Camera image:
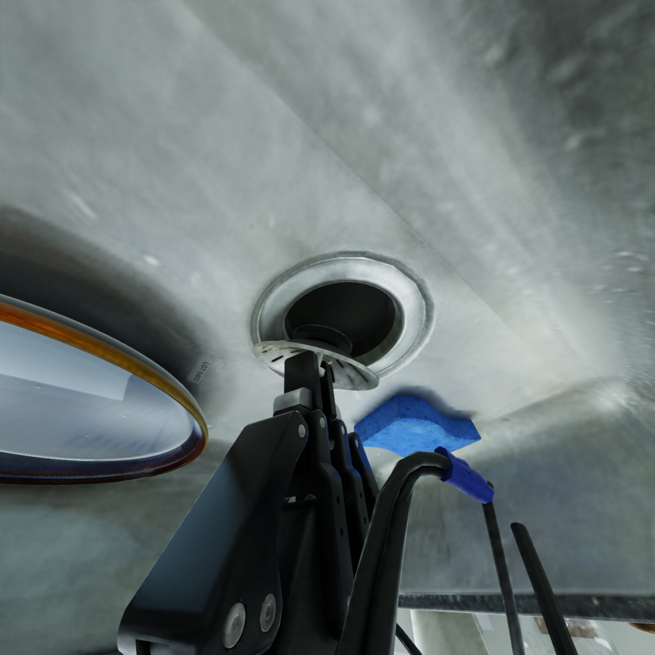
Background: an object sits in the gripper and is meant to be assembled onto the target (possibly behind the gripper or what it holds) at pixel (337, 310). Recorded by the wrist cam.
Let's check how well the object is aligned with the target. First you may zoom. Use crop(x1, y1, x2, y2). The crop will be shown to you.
crop(170, 150, 450, 430)
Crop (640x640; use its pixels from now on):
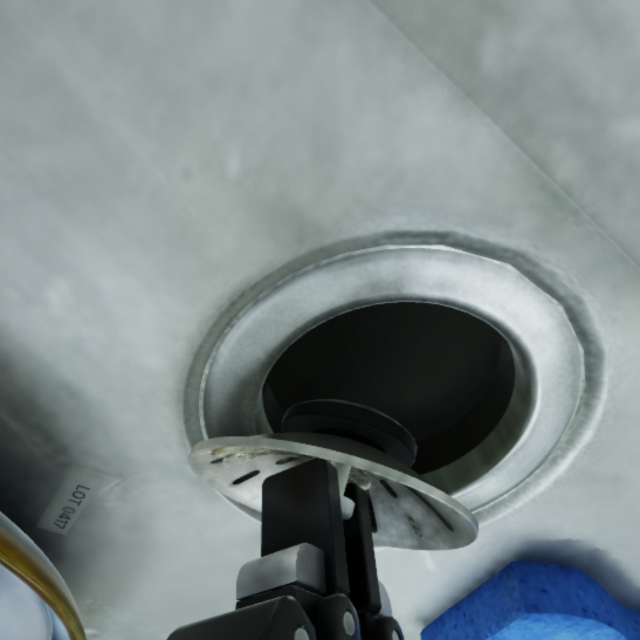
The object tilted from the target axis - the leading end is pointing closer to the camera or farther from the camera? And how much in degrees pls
Closer, 20°
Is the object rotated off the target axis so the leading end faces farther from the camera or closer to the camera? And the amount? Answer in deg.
Closer, 20°
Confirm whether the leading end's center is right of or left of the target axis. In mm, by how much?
Left, 13 mm
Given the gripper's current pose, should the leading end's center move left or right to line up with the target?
Right
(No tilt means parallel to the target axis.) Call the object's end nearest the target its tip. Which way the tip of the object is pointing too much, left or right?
It points too much to the right.
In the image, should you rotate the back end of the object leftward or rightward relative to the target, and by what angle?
Rightward, 20°
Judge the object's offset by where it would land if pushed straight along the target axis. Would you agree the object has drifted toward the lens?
Yes
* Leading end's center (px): (352, 426)
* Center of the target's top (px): (383, 367)
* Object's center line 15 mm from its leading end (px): (340, 471)
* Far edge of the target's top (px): (391, 446)
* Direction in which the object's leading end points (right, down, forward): [0.24, -0.87, 0.43]
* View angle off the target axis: 38°
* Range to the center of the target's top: 17.3 cm
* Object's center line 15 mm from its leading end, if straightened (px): (355, 462)
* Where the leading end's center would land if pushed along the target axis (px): (347, 367)
